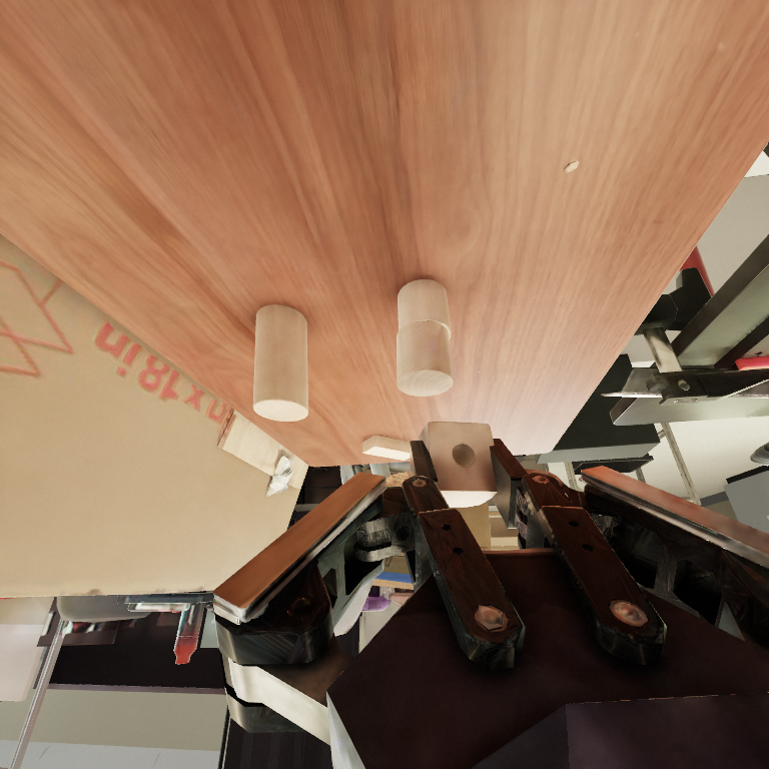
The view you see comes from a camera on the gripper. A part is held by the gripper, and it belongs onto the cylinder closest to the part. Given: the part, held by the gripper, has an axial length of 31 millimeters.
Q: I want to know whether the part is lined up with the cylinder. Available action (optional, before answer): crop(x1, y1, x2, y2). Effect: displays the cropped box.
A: crop(310, 270, 530, 490)
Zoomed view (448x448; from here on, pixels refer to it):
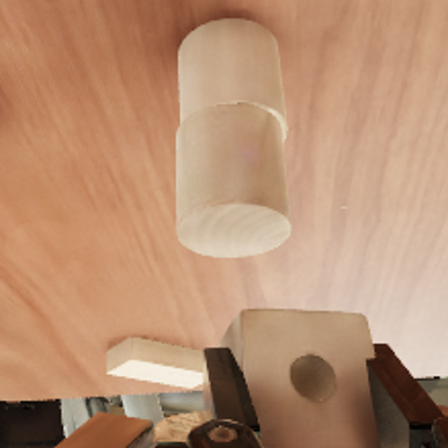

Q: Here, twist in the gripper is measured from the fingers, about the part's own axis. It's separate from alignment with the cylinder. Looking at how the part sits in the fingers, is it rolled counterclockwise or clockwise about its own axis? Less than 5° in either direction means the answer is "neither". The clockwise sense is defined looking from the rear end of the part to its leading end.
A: clockwise

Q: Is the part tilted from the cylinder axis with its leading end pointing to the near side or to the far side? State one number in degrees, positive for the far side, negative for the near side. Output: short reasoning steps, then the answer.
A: Leading end at [283, 335]
20 mm back along its center line: [294, 420]
If it were straight, that would be at [292, 421]
The difference has a component of 0.9 px to the near side
At about 1.13 px/mm, that's 0.9 / 1.13 = 0.8 mm
Its rear end leans asin(0.8 / 20) = 2° that way, so its leading end points to the far side
Answer: 2

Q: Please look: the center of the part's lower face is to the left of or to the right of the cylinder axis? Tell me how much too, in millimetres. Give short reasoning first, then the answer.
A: Leading end at [283, 335], cylinder at [233, 233]
Gap along the axis ≈ 28.1 mm
Pushed straight on, it lands at [273, 228]
Its miss has a component of 39.8 px right
Scale that way ≈ 4.04 px/mm
Offset = 39.8 / 4.04 = 9.9 mm
Answer: right, 9.9 mm

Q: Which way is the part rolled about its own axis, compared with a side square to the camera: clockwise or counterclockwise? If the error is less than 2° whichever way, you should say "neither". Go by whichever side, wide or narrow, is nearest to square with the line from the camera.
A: clockwise

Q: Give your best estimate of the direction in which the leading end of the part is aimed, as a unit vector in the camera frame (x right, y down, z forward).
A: [-0.02, -0.86, 0.51]
